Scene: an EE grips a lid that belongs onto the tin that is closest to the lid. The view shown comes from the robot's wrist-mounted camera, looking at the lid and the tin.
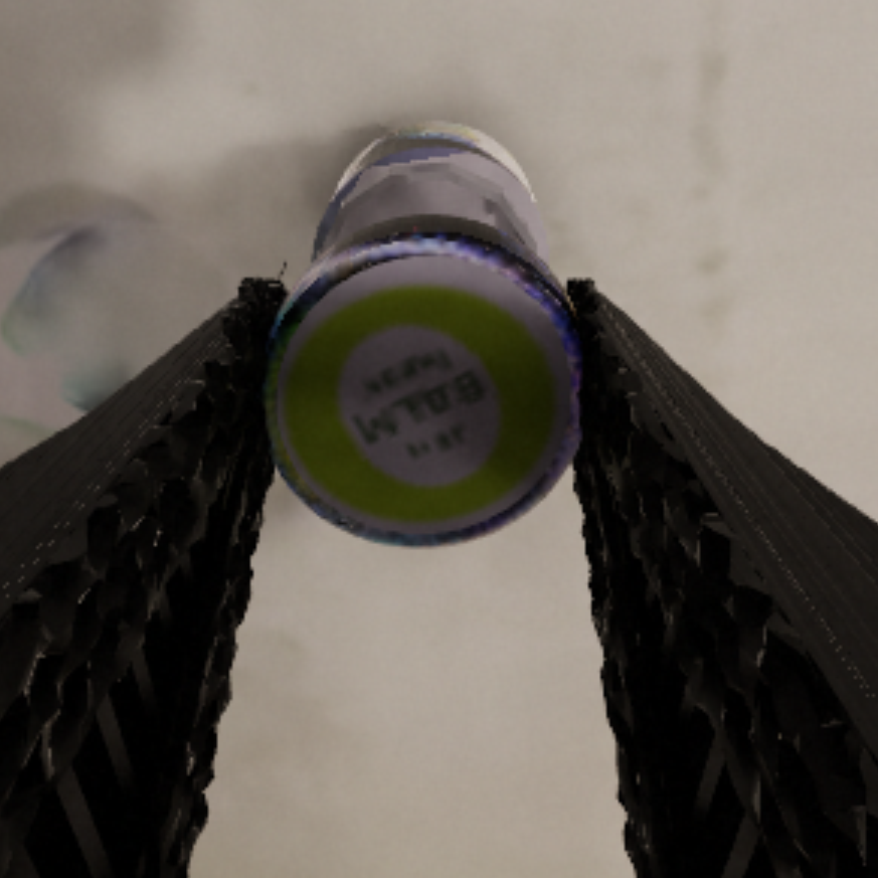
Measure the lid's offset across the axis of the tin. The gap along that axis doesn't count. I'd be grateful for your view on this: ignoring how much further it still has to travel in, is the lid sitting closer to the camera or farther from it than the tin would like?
farther
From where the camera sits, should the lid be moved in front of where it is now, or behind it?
in front
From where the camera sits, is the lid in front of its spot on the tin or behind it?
behind
